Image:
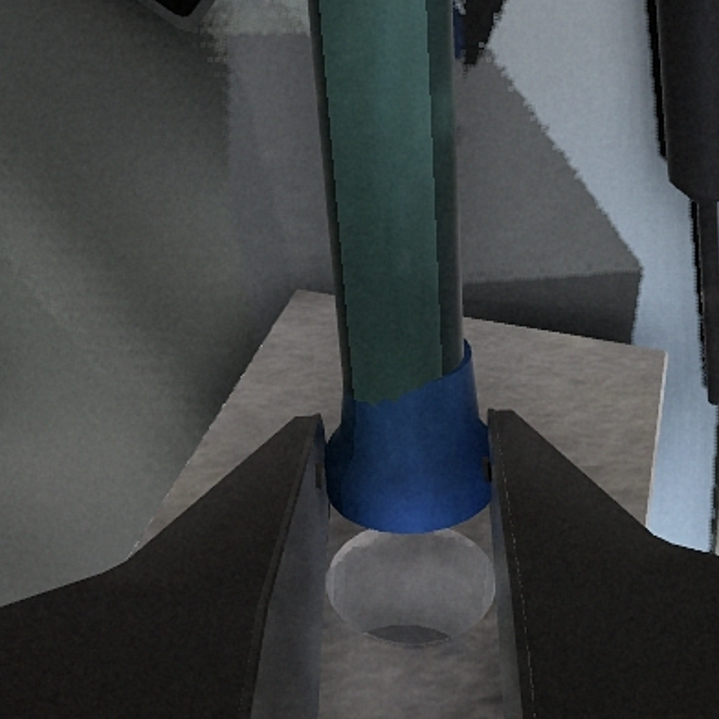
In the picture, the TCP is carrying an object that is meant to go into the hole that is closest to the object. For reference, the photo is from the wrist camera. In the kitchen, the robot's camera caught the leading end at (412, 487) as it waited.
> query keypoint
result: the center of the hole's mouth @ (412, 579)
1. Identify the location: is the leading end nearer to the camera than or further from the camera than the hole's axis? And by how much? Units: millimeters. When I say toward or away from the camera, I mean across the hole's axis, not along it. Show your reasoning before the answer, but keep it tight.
Leading end at (412, 487), hole at (412, 579)
Gap along the axis ≈ 10.1 mm
Pushed straight in, it lands at (405, 595)
Its miss has a component of 16.1 px nearer to the camera
Scale that way ≈ 9.98 px/mm
Offset = 16.1 / 9.98 = 1.6 mm
Final answer: 1.6 mm nearer
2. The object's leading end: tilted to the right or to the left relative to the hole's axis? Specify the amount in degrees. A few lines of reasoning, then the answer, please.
Leading end at (412, 487)
30 mm back along its center line: (388, 71)
If it were straight, that would be at (439, 75)
The difference has a component of 50.7 px to the left
At about 17.81 px/mm, that's 50.7 / 17.81 = 2.8 mm
Its rear end leans asin(2.8 / 30) = 5° that way, so its leading end points to the right
Final answer: 5° right
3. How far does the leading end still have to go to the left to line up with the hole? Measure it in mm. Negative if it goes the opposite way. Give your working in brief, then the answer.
Leading end at (412, 487), hole at (412, 579)
Gap along the axis ≈ 10.1 mm
Pushed straight in, it lands at (405, 595)
Its miss has a component of 5.1 px to the left
Scale that way ≈ 13.8 px/mm
Offset = 5.1 / 13.8 = 0.4 mm
Final answer: -0.4
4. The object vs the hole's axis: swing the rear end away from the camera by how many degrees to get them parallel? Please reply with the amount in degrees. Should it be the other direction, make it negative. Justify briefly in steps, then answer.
If it were straight, the object would be seen about 50° from end-on
It's seen about 51° from end-on
Its rear end leans 51 - 50 = 1° further from the camera, so its leading end points nearer to the camera
Final answer: -1
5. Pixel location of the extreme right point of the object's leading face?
(498, 485)
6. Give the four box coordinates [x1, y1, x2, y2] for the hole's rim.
[326, 522, 496, 645]
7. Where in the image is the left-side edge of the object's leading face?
(326, 489)
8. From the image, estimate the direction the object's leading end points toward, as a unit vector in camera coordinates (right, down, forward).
[0.00, 0.87, 0.49]
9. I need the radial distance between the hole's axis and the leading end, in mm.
1.7
